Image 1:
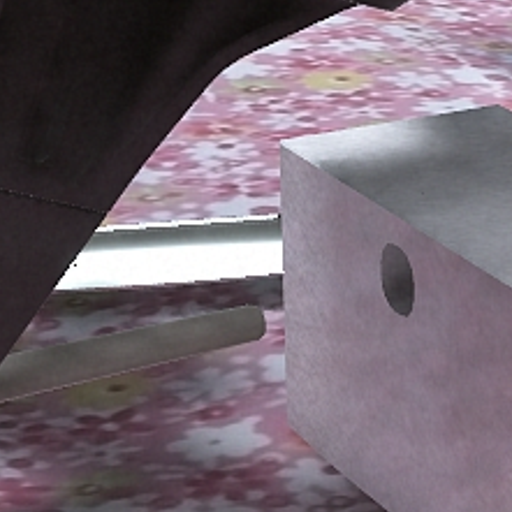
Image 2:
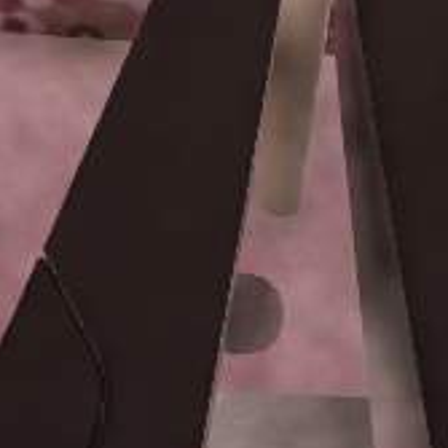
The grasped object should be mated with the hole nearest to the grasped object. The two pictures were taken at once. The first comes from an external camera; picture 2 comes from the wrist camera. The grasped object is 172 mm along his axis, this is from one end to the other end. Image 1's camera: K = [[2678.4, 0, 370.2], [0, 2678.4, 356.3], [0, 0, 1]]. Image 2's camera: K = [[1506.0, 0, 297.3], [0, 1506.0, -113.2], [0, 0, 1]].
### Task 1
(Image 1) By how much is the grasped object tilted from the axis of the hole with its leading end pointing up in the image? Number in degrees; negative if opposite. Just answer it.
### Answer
1
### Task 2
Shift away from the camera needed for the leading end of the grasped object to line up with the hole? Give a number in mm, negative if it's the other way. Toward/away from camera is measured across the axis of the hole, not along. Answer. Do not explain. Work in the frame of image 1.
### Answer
-3.3
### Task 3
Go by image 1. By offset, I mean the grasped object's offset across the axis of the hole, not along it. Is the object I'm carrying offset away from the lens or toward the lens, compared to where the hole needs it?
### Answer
It's offset away from the lens.
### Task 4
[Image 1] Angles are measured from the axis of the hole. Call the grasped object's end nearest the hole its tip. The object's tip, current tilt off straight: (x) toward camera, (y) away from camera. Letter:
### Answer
y
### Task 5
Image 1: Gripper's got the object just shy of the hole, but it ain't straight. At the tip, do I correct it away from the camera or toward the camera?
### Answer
Toward
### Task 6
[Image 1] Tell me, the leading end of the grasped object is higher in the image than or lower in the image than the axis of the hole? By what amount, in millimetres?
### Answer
lower, 1.8 mm
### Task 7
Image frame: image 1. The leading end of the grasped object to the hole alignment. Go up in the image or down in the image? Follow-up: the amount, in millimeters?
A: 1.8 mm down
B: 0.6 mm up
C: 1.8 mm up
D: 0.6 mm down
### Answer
C
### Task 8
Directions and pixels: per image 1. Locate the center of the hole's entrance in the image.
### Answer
[397, 279]
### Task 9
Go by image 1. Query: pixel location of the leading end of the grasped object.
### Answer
[259, 321]
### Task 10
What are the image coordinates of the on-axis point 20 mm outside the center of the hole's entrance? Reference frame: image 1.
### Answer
[253, 307]
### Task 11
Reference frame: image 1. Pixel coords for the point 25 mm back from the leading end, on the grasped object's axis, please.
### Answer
[75, 362]
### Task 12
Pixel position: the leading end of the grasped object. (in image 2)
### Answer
[280, 200]
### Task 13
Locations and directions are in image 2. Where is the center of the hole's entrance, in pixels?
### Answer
[240, 312]
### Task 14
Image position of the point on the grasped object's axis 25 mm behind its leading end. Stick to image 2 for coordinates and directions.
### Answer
[295, 50]
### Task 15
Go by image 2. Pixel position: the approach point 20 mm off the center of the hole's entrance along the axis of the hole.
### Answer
[257, 217]
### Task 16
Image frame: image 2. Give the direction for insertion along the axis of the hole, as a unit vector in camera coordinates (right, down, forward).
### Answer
[-0.11, 0.66, 0.74]
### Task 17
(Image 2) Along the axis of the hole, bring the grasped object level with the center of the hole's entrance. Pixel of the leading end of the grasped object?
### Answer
[262, 288]
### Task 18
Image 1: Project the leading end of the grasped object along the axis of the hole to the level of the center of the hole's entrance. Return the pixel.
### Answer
[389, 295]
